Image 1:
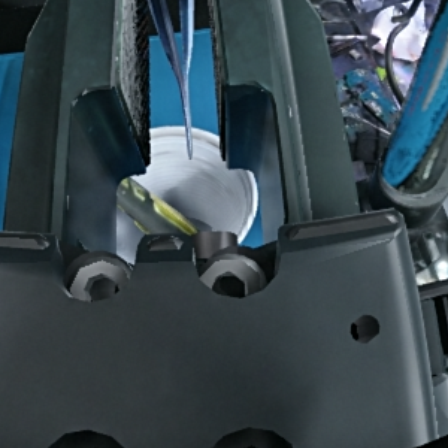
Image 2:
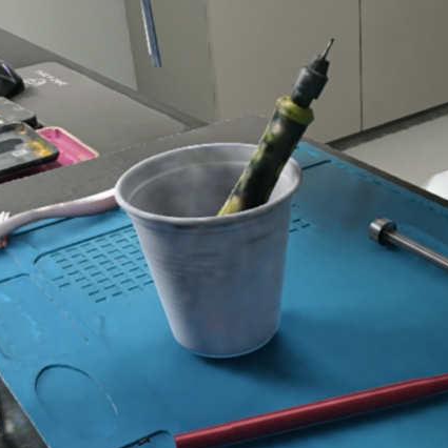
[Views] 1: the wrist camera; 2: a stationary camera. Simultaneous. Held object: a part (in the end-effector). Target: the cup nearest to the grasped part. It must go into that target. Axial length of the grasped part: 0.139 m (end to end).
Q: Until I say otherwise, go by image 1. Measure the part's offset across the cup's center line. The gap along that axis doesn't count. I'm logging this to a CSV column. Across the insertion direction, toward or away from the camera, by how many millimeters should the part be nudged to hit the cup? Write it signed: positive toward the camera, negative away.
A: -9.4
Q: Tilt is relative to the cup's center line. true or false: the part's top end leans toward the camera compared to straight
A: true
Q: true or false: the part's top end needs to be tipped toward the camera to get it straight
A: false
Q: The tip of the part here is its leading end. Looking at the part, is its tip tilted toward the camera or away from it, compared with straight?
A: away
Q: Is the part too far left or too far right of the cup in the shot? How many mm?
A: Right, 10.5 mm
